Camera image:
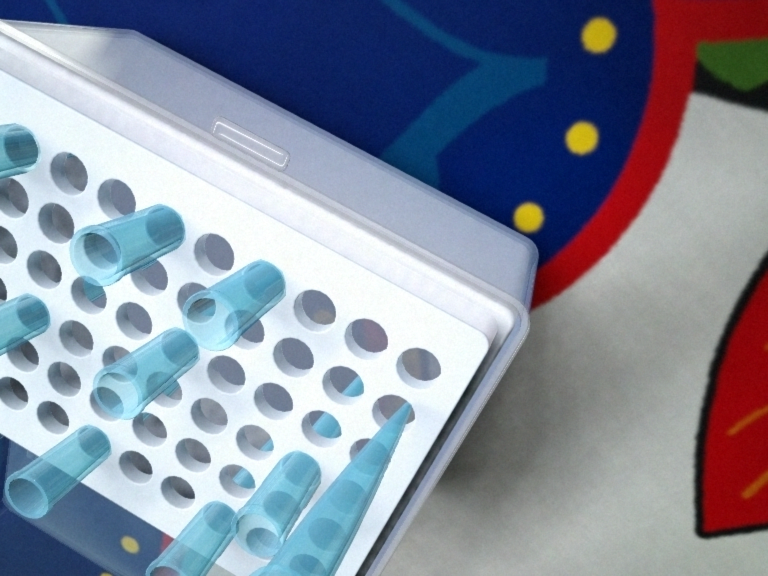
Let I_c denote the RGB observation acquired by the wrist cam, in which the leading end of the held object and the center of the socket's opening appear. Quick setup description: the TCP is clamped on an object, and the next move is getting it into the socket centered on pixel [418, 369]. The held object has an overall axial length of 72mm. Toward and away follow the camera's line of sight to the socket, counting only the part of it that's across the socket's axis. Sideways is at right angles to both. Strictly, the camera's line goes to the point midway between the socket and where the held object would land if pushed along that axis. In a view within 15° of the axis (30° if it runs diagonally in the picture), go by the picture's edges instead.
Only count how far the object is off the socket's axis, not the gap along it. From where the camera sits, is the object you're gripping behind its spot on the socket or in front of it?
Behind
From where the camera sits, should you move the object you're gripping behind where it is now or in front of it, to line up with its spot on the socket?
In front
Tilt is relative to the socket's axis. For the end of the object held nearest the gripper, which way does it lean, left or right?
left
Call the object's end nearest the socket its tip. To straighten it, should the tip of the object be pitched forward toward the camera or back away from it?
The tip should be pitched forward toward the camera.
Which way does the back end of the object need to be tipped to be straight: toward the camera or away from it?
The back end needs to be tipped away from the camera.
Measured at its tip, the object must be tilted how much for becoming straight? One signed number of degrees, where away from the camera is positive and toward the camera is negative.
-3°
